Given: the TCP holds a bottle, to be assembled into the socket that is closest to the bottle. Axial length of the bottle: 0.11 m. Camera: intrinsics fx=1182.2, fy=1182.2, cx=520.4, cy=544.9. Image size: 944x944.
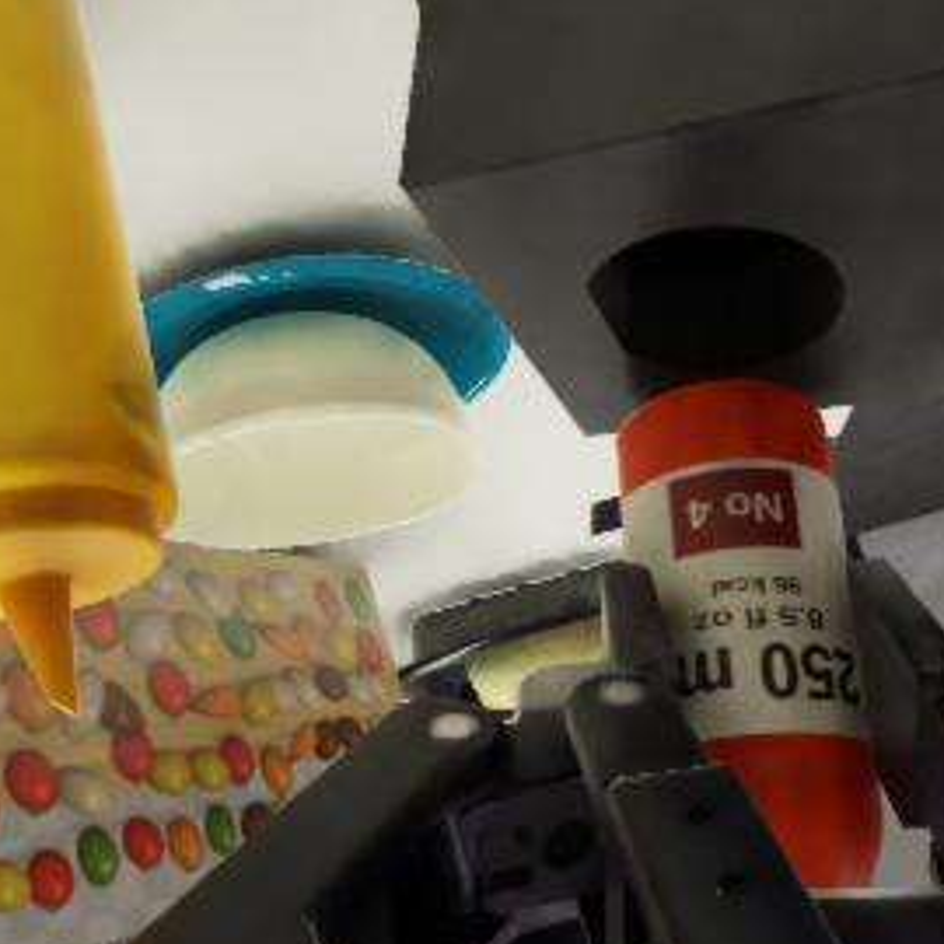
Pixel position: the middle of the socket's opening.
[711, 305]

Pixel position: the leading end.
[715, 424]

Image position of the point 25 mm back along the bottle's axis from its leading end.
[733, 572]

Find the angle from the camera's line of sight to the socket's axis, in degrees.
57

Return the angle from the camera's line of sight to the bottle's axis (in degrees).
62

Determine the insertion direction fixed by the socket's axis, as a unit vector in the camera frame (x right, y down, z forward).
[0.07, -0.93, 0.36]

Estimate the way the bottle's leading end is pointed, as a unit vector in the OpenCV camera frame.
[-0.04, -0.92, 0.40]

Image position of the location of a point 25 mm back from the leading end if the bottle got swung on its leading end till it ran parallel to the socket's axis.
[714, 574]

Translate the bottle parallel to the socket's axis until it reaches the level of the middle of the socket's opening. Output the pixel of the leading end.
[716, 389]

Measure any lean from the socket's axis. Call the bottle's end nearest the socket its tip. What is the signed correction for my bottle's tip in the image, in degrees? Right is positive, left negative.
6°

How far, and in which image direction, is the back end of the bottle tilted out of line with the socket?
6° to the right

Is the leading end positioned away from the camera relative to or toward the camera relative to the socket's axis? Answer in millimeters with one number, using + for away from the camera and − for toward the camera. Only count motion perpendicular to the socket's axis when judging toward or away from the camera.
+24.1

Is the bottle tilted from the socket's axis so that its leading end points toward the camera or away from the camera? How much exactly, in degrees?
1° away

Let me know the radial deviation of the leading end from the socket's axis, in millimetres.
24.1
